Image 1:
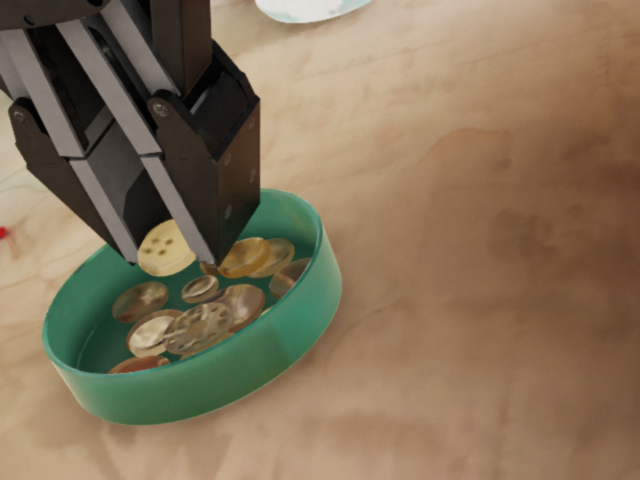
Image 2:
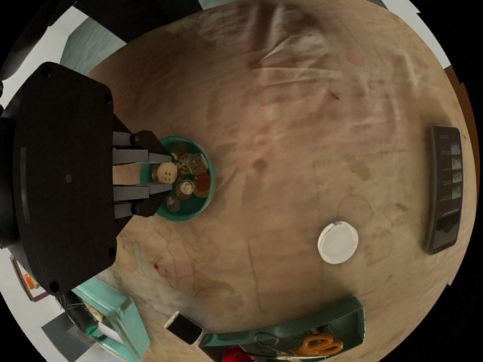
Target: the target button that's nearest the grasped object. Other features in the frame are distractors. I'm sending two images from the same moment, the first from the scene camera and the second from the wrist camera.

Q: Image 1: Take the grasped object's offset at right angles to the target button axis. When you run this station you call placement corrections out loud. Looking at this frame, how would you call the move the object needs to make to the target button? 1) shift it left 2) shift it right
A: 2

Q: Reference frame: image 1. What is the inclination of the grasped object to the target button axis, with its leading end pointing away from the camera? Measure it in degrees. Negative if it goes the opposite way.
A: 9

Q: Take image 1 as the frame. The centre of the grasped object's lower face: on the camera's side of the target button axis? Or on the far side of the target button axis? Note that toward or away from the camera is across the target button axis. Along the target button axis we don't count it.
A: Camera's side

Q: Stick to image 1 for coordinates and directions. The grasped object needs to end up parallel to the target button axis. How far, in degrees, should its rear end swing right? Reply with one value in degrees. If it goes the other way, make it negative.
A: 8

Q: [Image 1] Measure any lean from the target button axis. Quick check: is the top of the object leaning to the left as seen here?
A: Yes.
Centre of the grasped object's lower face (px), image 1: (174, 252)
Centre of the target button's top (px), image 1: (225, 307)
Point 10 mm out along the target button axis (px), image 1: (212, 280)
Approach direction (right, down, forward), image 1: [0.35, 0.79, 0.50]
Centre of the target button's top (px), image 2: (174, 172)
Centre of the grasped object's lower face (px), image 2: (168, 173)
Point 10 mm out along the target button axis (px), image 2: (169, 172)
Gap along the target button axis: 27.0 mm
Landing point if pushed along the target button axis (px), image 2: (181, 172)
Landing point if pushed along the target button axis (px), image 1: (211, 328)
